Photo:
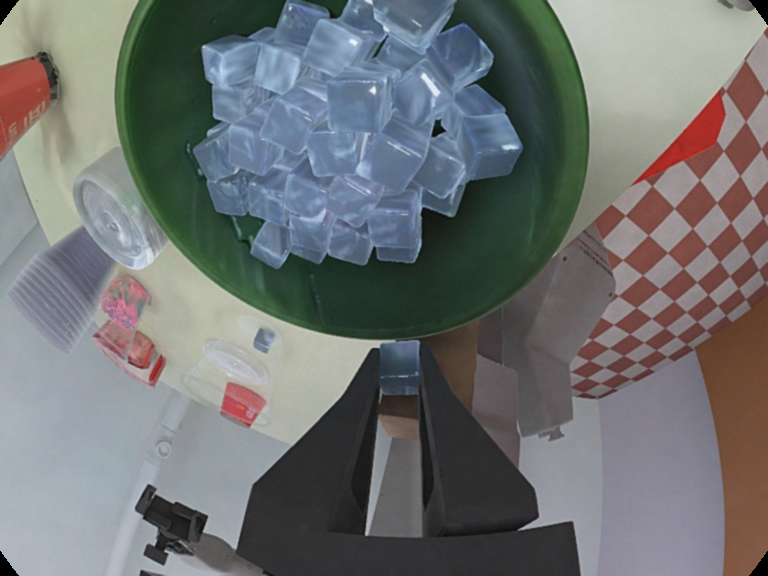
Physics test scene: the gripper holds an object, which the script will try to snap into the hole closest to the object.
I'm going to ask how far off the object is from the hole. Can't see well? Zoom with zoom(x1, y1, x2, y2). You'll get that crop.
zoom(330, 320, 470, 460)
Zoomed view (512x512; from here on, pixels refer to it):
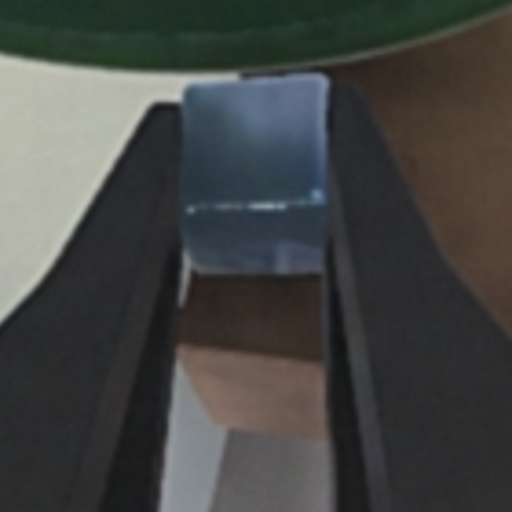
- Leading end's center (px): [273, 211]
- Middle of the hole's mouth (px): [339, 212]
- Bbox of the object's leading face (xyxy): [194, 144, 349, 279]
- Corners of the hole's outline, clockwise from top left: [278, 143], [423, 155], [404, 286], [250, 269]
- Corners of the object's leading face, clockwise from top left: [203, 151], [349, 144], [349, 275], [194, 279]
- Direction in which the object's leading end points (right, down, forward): [0.20, 0.67, 0.72]
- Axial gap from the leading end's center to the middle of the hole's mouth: 9.1 mm
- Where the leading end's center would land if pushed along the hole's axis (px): [281, 243]
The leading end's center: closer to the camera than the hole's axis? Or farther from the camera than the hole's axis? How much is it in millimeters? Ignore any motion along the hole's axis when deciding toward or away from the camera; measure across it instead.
2.8 mm closer
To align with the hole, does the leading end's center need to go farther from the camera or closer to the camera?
Farther
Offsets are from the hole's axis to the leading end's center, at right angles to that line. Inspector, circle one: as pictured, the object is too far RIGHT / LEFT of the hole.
Left
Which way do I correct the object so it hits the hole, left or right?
right
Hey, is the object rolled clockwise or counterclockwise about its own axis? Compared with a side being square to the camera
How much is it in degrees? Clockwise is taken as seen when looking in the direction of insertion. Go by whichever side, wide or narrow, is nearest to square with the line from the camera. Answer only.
18° clockwise
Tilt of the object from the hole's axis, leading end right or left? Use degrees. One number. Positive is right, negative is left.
2
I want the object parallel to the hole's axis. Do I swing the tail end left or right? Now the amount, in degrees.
2° right
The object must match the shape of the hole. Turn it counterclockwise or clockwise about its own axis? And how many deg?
9° clockwise
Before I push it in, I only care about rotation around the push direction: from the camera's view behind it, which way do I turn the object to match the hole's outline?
Clockwise
